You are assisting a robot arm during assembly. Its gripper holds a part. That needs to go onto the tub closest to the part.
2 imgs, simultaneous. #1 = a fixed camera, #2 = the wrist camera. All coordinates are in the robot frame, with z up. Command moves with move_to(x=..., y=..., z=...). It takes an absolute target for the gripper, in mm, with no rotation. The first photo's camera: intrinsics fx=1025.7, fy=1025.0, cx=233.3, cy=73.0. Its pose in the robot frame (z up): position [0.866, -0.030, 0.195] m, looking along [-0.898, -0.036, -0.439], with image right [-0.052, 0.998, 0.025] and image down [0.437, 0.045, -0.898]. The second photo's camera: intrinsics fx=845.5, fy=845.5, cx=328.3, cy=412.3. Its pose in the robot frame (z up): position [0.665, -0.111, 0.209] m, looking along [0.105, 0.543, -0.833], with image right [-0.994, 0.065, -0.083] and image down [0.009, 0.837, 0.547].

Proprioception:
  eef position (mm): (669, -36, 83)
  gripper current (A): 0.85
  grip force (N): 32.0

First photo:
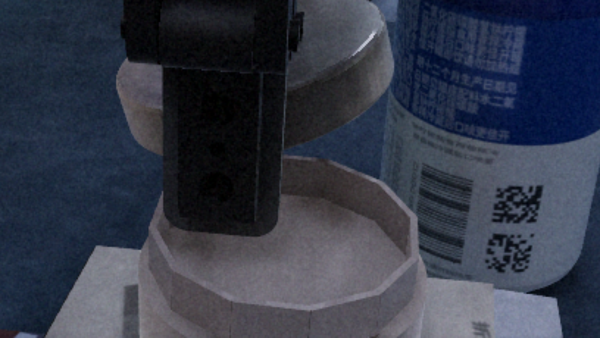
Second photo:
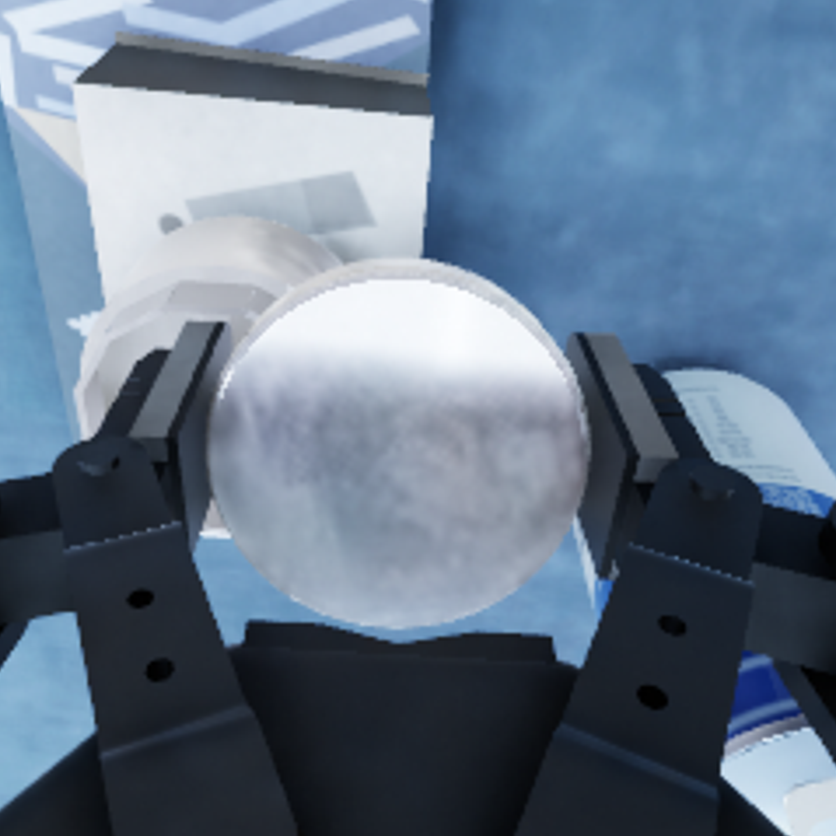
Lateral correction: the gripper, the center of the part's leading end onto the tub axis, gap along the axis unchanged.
move_to(x=702, y=-30, z=83)
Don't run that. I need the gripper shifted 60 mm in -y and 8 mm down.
move_to(x=669, y=-96, z=75)
